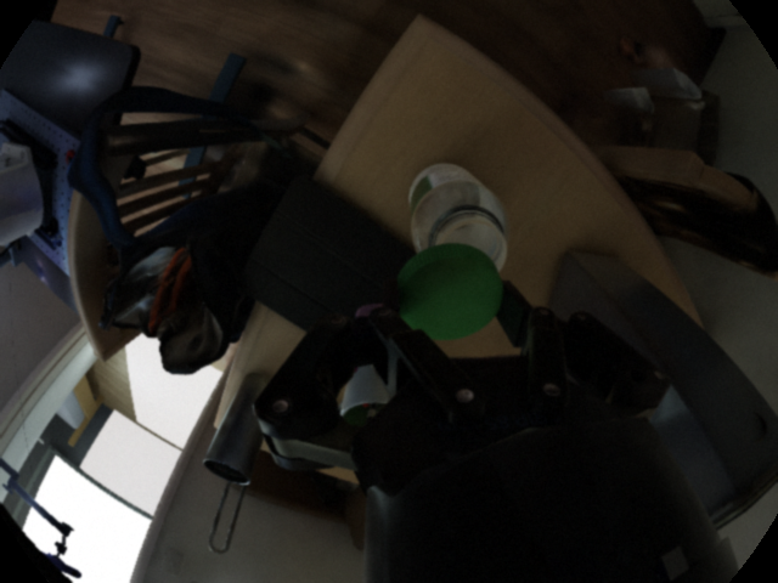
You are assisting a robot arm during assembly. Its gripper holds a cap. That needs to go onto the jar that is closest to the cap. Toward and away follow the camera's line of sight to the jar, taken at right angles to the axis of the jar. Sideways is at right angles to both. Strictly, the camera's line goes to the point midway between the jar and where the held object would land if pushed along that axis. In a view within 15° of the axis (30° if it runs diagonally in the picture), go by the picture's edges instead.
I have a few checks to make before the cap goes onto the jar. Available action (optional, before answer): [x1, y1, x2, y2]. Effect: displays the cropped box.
[310, 150, 510, 350]
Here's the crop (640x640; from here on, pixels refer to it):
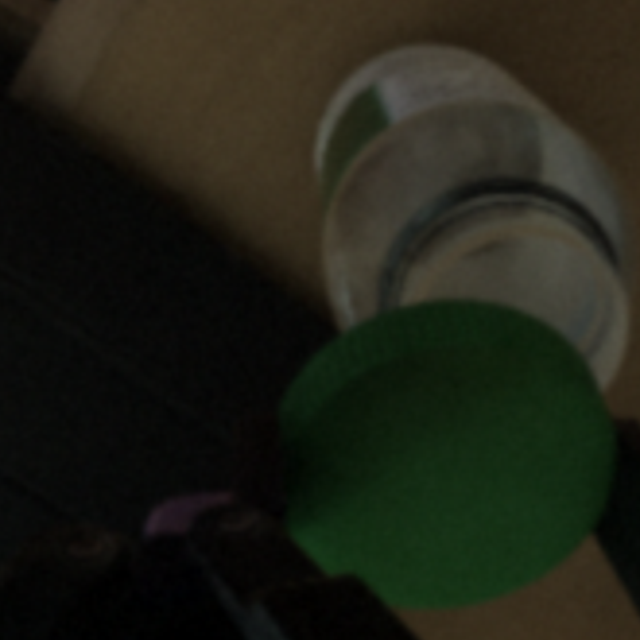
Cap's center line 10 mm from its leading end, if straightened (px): (448, 479)
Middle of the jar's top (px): (520, 339)
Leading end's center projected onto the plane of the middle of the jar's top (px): (419, 358)
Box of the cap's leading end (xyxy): [272, 299, 602, 570]
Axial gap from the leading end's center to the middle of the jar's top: 36 mm
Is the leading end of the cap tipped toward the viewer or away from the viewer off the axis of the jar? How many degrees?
6° toward
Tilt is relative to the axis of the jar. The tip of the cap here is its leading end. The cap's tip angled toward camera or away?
toward
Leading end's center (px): (441, 448)
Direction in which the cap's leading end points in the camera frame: [0.01, -0.61, 0.79]
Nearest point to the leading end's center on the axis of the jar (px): (560, 426)
